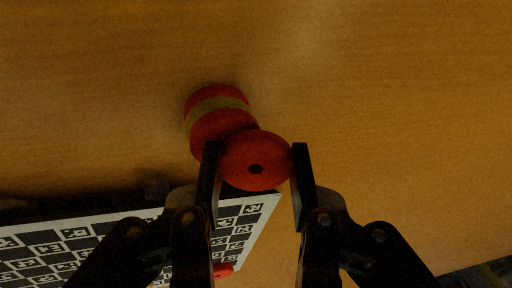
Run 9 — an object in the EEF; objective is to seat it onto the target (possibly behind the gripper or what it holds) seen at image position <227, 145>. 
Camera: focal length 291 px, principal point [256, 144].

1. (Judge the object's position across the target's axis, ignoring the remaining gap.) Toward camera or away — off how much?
5.3 mm away from the camera.
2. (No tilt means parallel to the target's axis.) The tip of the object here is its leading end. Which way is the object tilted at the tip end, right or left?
Right
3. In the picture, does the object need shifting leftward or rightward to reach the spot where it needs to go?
It needs shifting leftward.
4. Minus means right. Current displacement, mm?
-12.4 mm
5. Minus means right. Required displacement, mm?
12.4 mm
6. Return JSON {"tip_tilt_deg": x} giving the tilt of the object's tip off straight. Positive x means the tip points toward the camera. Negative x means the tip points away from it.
{"tip_tilt_deg": -8}
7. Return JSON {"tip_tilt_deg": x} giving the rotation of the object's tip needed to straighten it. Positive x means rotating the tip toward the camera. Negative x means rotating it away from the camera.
{"tip_tilt_deg": 8}
